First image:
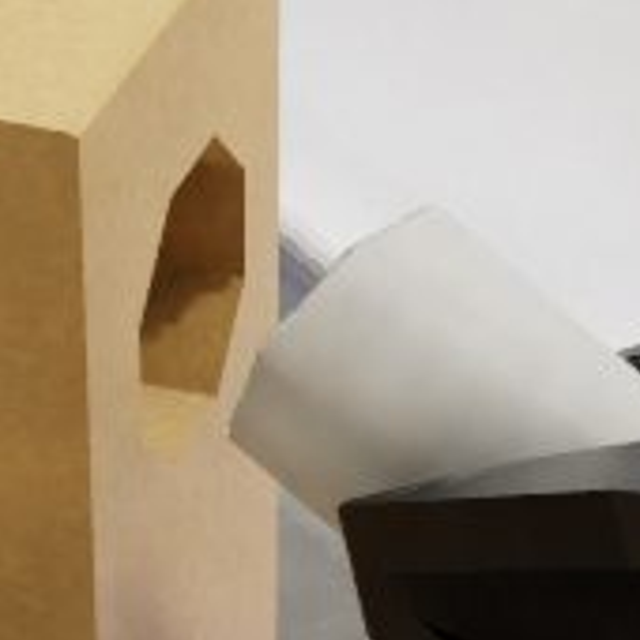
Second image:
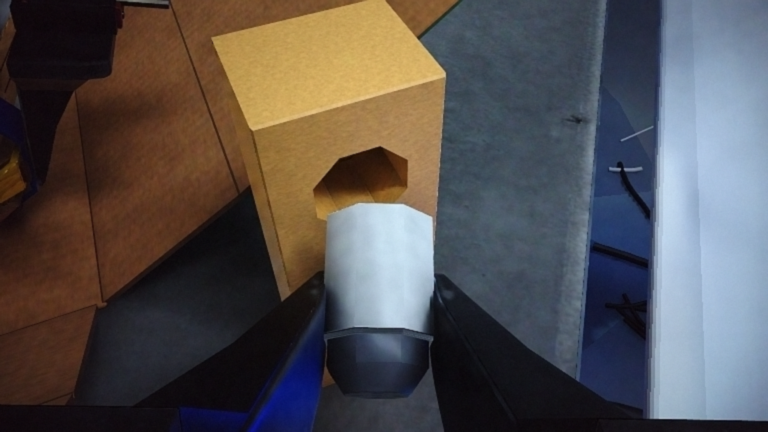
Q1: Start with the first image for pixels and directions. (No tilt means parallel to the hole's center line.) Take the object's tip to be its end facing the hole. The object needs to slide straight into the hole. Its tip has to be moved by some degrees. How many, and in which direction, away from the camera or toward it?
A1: 9 degrees, toward the camera.
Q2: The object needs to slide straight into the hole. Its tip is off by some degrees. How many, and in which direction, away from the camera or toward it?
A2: 9 degrees, away from the camera.
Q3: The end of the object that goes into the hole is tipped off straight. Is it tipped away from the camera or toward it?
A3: away
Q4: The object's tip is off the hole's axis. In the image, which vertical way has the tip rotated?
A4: Up
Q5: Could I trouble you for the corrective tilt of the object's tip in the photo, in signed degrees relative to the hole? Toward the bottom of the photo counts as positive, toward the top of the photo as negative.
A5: +29°
